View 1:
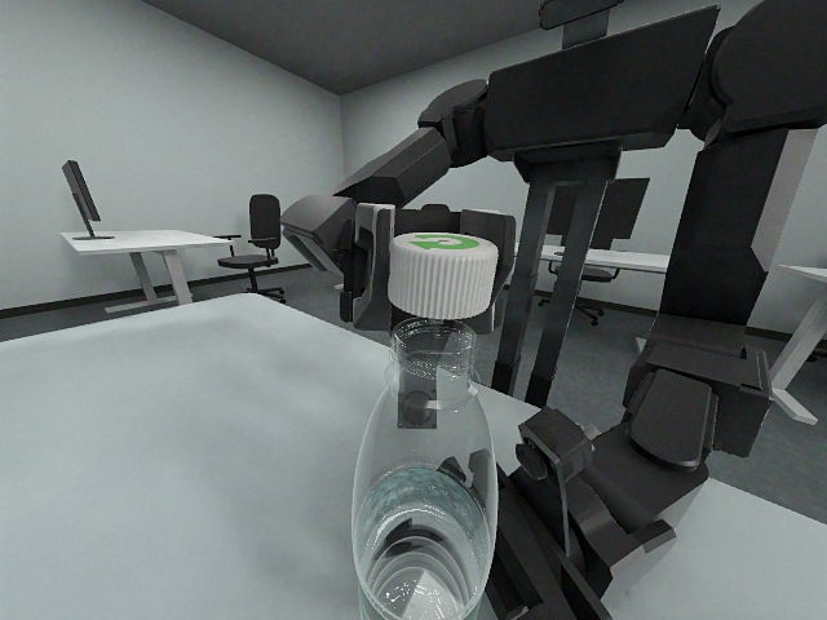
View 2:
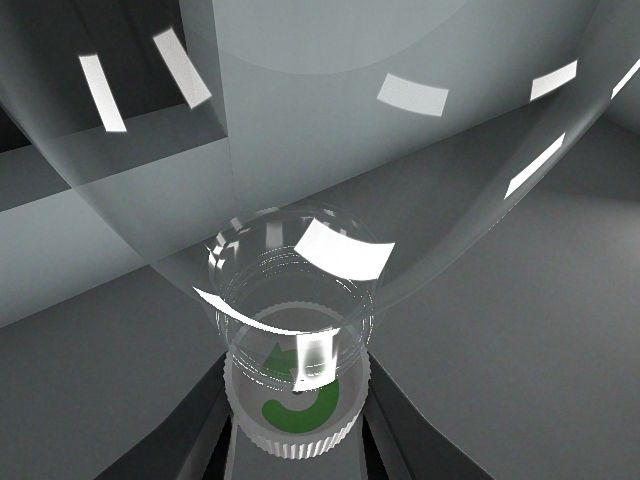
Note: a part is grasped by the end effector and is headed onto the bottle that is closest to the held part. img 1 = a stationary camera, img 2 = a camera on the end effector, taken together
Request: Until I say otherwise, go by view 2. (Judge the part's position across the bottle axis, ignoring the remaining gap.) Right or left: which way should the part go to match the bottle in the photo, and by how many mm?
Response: Left, 0.8 mm

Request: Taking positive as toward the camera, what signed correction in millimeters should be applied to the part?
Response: -3.2 mm

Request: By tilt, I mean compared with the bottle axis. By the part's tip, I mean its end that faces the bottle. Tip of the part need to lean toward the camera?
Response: No
